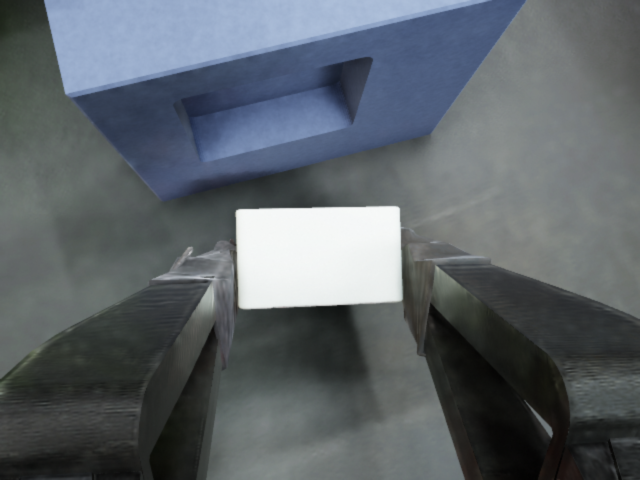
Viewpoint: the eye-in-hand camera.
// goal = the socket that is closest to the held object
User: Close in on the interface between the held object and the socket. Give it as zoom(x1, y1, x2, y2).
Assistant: zoom(140, 0, 500, 360)
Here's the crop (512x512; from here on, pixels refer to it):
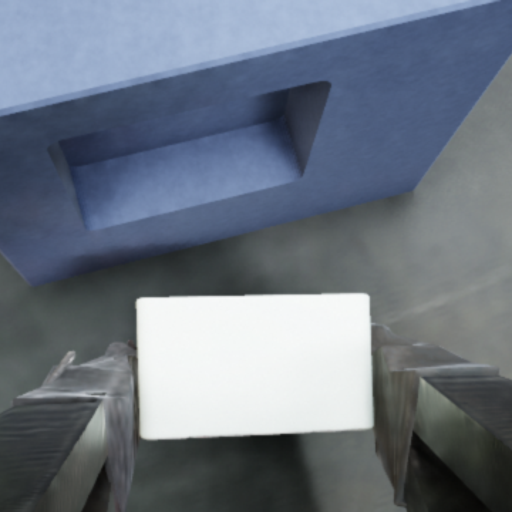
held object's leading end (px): [243, 304]
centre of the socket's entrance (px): [194, 164]
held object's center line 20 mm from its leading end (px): [246, 418]
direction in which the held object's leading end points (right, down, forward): [-0.03, -1.00, 0.04]
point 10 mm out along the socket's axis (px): [209, 220]
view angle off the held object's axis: 85°
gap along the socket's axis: 23.2 mm
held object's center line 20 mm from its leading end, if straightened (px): [274, 414]
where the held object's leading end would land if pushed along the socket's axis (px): [208, 182]
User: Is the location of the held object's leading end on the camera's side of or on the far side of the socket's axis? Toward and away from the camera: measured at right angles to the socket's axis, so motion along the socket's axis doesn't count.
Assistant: far side
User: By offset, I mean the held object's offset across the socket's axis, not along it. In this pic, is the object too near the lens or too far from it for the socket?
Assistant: Too far
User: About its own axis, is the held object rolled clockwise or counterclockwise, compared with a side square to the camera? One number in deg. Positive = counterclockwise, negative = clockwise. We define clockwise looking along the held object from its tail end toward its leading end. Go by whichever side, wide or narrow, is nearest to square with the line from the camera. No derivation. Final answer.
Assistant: -7
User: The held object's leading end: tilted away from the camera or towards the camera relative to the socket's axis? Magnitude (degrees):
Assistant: towards, 6°
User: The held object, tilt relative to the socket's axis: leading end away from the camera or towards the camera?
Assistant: towards
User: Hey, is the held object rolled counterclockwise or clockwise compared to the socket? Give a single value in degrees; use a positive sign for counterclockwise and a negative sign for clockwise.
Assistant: -3
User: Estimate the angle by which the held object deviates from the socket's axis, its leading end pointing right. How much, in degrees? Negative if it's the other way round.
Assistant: +14
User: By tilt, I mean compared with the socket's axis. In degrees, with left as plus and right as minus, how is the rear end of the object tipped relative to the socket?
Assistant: +14°
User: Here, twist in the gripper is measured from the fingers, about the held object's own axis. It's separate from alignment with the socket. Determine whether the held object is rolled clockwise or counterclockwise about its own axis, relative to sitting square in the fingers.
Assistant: clockwise
